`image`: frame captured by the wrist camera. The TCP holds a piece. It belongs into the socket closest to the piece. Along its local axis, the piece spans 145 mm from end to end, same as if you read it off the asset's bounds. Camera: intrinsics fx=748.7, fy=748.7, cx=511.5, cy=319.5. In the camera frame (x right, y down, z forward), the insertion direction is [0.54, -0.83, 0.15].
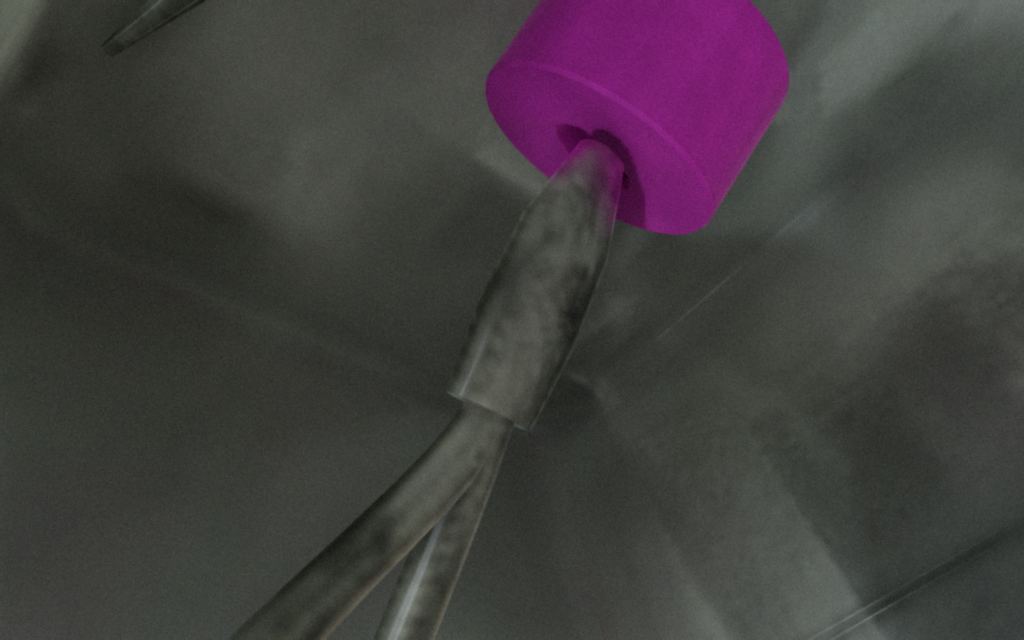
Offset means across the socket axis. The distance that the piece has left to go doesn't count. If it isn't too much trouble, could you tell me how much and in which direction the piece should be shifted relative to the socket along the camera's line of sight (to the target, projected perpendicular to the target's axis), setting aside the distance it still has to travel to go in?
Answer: 9.6 mm away from the camera
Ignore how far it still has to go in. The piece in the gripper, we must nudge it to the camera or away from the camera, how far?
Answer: Away from the camera, 9.6 mm.
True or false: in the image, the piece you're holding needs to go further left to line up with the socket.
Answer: True
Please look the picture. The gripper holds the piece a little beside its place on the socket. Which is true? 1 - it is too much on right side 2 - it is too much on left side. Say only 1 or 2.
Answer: 1
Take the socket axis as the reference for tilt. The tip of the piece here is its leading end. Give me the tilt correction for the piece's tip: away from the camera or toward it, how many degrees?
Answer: Toward the camera, 3°
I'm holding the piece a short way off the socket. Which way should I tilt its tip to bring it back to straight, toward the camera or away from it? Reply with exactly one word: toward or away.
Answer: toward
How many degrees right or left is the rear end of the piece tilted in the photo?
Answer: 9° right.
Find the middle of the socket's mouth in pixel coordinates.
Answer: x=593, y=158
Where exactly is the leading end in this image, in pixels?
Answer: x=602, y=155
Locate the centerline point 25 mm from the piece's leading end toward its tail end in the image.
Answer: x=522, y=337
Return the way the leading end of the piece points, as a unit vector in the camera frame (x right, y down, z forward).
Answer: [0.40, -0.90, 0.19]
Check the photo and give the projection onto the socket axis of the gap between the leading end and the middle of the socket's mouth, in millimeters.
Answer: 2.9 mm
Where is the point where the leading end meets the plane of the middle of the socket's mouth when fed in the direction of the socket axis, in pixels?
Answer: x=614, y=136
